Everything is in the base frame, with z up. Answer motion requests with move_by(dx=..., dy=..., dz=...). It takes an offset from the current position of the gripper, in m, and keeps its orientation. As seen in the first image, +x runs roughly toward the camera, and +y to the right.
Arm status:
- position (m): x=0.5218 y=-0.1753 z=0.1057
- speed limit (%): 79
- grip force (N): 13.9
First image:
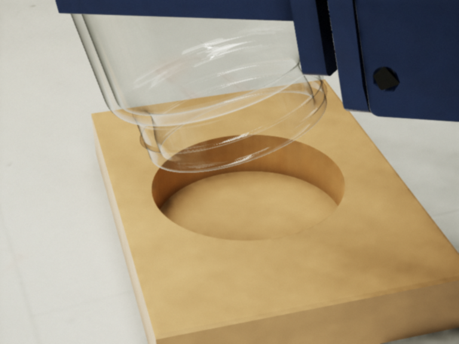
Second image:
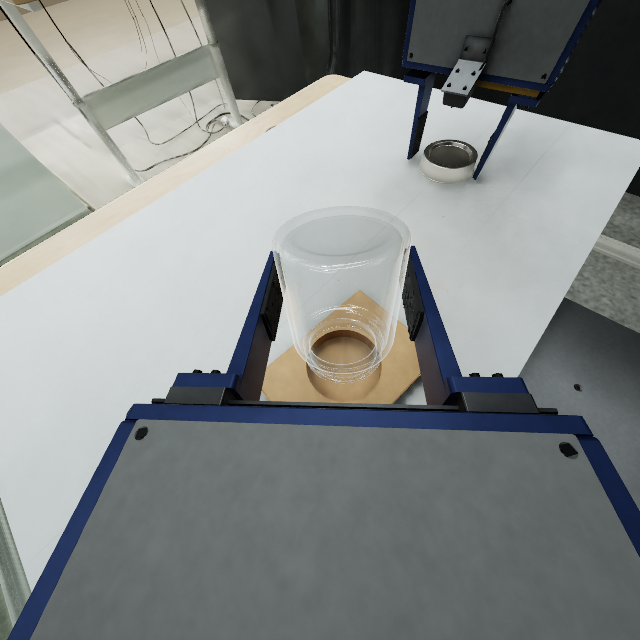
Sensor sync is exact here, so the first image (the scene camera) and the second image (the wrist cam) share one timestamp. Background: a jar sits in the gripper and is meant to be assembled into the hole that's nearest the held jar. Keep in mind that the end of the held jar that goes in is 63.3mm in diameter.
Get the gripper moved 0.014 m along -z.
move_by(dx=0.0000, dy=0.0000, dz=-0.0140)
